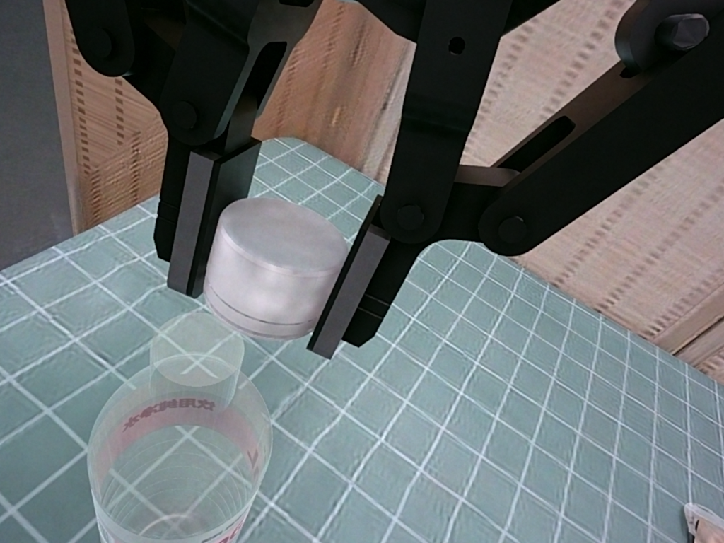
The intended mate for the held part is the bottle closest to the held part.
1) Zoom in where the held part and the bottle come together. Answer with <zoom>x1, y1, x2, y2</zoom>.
<zoom>60, 170, 380, 490</zoom>
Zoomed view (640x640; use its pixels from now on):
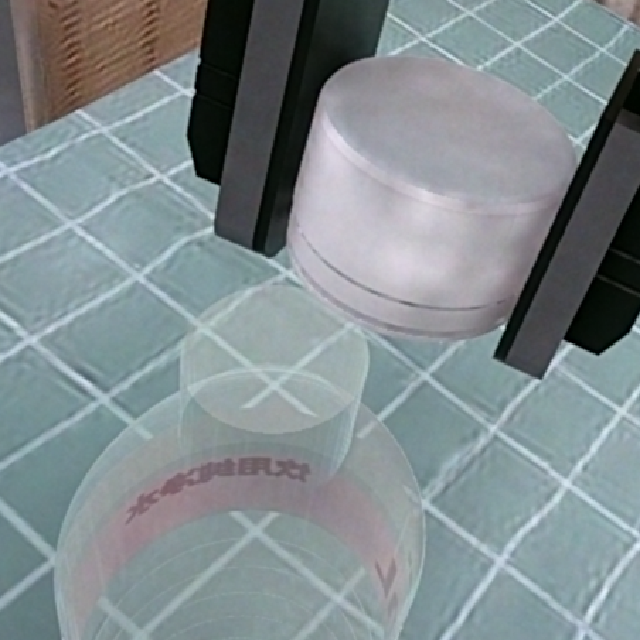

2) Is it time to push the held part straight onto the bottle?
Not yet. Tilt the held part's tail end 4° to the left and 9° nearer to the camera, pivoting on its lower end. Move the held part 14.7 mm to the left and 2.4 mm further from the camera. Then guide it straight on.
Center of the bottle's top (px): [278, 354]
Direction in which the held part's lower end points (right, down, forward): [-0.36, 0.78, 0.52]
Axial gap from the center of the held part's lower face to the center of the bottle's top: 29.1 mm
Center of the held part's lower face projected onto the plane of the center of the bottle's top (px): [377, 383]
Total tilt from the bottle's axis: 10°
